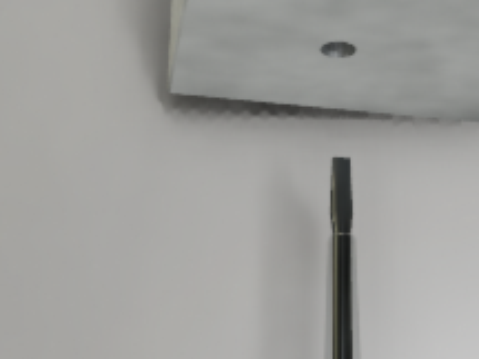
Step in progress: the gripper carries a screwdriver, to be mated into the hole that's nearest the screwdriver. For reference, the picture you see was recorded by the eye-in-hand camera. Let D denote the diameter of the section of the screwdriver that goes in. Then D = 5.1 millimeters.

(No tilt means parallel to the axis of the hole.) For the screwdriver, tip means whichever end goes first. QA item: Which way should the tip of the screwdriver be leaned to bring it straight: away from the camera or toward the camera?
The tip should be leaned 8° toward the camera.

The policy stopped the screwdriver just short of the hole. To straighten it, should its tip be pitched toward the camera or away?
Its tip should be pitched toward the camera.

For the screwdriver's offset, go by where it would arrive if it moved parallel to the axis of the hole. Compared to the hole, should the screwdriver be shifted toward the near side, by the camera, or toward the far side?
Toward the far side, 2 mm.

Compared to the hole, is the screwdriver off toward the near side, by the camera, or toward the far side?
Toward the near side, 2 mm.

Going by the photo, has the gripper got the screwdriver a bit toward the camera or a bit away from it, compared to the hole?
A bit toward the camera, 2 mm.
